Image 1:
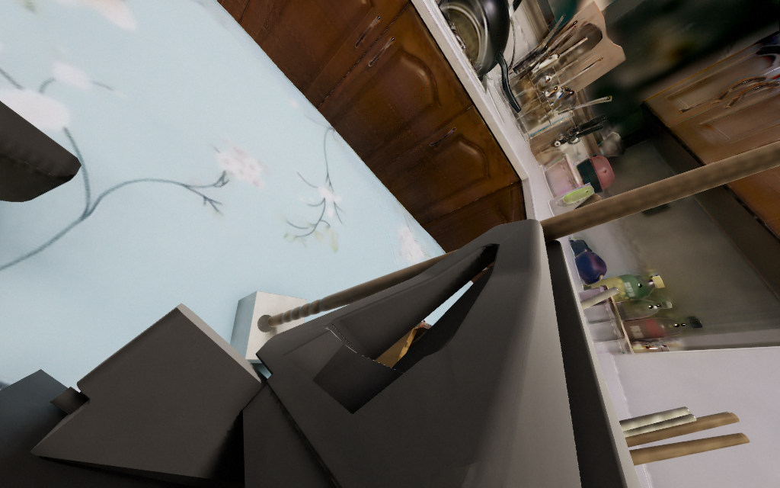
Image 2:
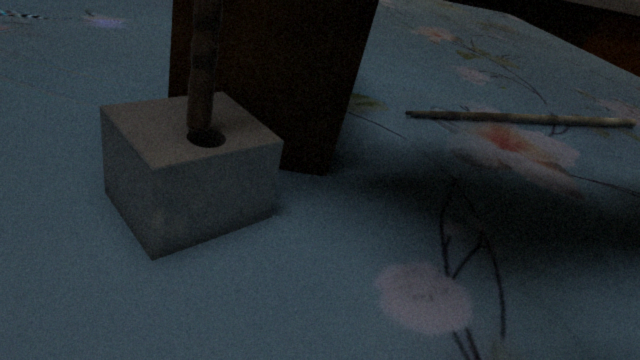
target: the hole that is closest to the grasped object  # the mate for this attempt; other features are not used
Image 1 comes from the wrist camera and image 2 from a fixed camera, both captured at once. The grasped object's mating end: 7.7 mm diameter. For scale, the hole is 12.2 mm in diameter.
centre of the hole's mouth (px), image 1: (266, 323)
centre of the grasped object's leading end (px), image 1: (272, 321)
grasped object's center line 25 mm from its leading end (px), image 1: (289, 315)
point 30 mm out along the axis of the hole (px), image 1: (286, 316)
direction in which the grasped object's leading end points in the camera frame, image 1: [-0.71, 0.33, 0.62]
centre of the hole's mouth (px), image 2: (206, 137)
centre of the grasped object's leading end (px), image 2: (198, 126)
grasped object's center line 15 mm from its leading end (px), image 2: (201, 83)
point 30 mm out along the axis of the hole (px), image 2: (214, 46)
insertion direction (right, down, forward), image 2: [-0.21, 0.81, 0.54]
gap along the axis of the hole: 2.4 mm
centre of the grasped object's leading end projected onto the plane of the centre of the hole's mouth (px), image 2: (197, 133)
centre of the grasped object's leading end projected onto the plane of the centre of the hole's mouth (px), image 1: (271, 322)
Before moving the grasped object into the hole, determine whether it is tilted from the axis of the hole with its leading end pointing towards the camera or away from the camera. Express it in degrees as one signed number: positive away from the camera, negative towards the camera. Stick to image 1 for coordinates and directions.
+1
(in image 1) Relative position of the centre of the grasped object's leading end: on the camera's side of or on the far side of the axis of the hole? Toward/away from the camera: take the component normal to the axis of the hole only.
far side
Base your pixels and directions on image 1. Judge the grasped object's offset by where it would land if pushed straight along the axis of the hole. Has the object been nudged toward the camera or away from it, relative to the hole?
Away from it
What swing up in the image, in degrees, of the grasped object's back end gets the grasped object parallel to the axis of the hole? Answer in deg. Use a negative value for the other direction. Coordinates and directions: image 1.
0
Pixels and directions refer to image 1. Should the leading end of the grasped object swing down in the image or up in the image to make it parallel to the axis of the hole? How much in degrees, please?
0 degrees
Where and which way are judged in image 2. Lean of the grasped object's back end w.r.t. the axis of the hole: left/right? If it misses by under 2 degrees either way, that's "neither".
neither
